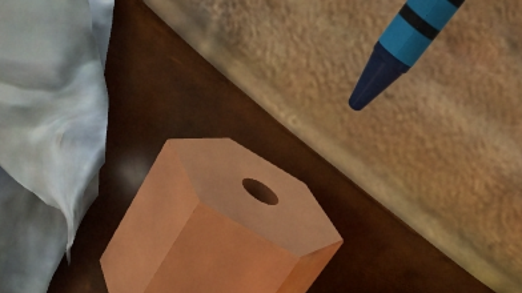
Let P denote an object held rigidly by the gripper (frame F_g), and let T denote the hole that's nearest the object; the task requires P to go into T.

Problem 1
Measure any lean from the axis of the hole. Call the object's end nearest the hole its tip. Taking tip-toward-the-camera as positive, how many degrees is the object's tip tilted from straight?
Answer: -3.8 degrees
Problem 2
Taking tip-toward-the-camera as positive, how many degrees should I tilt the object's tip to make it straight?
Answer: 3.8 degrees
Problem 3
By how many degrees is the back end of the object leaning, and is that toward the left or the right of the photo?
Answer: 3.2°, toward the right.
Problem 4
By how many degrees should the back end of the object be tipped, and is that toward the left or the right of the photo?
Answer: 3.2°, toward the left.
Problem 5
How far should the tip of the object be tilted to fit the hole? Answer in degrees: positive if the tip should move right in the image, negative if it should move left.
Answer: +3.2°
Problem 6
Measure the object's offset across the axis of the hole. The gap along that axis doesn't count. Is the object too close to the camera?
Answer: Yes.
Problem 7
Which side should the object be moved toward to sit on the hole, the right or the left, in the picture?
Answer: left
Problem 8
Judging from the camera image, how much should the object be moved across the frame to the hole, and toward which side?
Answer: 6 mm toward the left
